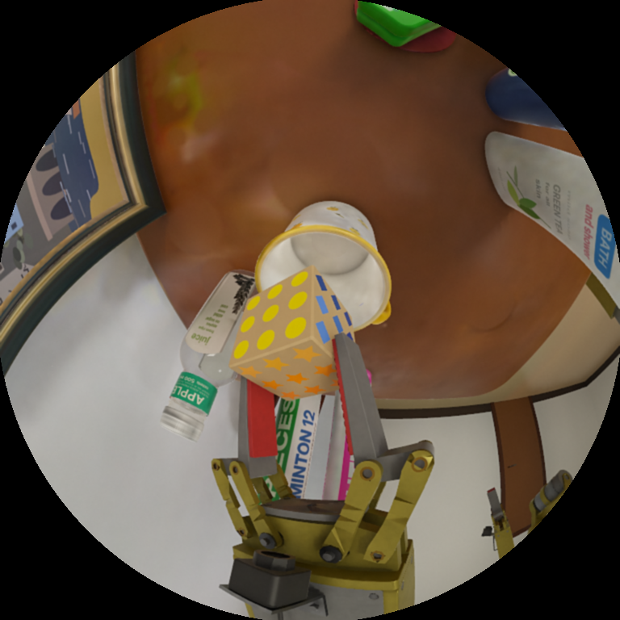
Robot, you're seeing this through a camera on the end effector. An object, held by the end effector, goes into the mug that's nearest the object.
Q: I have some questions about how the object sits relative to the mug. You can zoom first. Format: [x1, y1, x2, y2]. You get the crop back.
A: [200, 130, 470, 400]
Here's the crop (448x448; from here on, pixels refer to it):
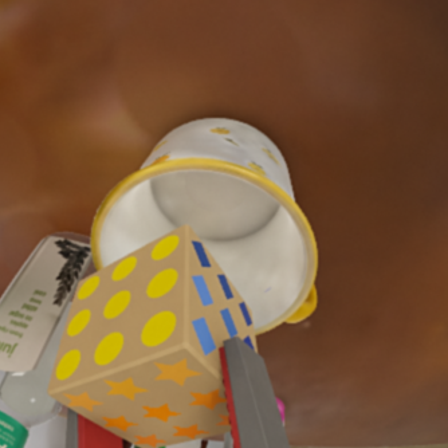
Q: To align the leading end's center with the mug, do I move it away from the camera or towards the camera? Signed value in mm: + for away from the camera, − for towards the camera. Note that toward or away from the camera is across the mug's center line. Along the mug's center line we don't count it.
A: -8
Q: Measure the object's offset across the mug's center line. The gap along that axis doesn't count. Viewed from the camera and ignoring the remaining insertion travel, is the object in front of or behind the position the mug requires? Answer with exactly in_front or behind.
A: behind
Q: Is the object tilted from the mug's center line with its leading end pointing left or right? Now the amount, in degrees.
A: 8 degrees left
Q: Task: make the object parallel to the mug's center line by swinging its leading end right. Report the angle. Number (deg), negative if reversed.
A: 8
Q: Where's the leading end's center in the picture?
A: [167, 296]
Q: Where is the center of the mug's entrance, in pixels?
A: [200, 268]
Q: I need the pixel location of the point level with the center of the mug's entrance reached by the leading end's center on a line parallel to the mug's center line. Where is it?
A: [172, 275]
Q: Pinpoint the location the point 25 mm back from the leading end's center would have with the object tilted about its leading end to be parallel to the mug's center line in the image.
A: [155, 340]
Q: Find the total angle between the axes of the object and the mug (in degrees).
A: 8
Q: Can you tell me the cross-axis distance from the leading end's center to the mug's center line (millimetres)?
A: 14
